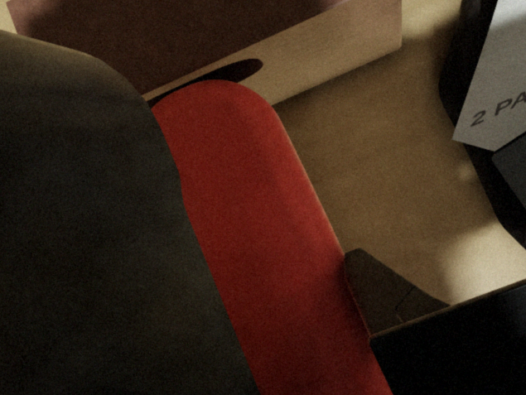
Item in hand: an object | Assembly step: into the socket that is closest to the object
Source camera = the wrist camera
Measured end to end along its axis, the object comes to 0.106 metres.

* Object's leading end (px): [189, 90]
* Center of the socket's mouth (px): [196, 90]
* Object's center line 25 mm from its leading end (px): [226, 189]
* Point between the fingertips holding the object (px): [267, 306]
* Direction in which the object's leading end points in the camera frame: [-0.36, -0.92, 0.15]
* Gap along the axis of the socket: 3 mm
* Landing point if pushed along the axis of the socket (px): [184, 77]
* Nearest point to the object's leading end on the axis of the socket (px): [201, 102]

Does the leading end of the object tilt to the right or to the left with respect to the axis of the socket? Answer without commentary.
Right

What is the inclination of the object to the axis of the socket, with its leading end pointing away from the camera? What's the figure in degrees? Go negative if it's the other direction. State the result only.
+3

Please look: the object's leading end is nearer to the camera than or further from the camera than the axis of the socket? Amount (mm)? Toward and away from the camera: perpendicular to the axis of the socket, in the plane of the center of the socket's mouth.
16 mm nearer

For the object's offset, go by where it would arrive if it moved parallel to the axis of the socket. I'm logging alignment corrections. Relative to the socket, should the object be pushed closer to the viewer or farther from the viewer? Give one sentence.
It should be pushed farther from the viewer.
